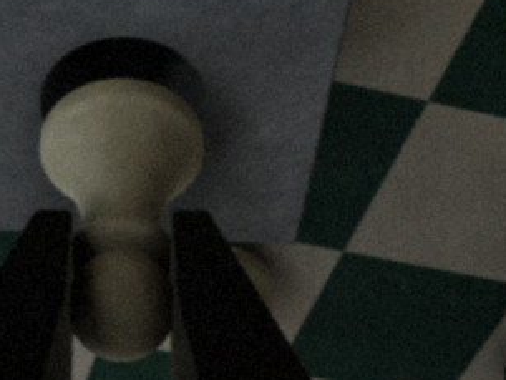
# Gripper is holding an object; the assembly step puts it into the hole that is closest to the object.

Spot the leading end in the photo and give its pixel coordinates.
(121, 136)

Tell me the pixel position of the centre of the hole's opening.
(123, 105)

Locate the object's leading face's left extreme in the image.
(41, 136)

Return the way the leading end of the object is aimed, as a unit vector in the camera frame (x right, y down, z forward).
[0.01, -0.62, 0.78]

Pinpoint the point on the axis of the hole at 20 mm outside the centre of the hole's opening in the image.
(123, 217)

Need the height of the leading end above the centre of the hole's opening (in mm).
3 mm

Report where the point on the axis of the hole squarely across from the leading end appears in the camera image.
(123, 121)

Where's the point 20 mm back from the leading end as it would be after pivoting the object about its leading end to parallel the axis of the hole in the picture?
(121, 253)

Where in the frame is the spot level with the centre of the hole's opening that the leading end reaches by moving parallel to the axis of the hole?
(121, 120)

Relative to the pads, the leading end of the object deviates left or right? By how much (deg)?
Left, 0.2°

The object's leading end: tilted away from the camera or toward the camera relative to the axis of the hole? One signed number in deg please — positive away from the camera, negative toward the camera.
-1.6

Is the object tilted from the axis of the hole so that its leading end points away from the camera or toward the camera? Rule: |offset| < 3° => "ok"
ok

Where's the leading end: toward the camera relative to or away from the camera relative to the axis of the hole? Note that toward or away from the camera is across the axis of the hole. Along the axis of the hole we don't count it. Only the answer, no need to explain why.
Away

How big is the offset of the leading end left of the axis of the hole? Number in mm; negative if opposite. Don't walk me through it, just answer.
0

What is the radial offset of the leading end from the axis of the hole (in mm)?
3 mm
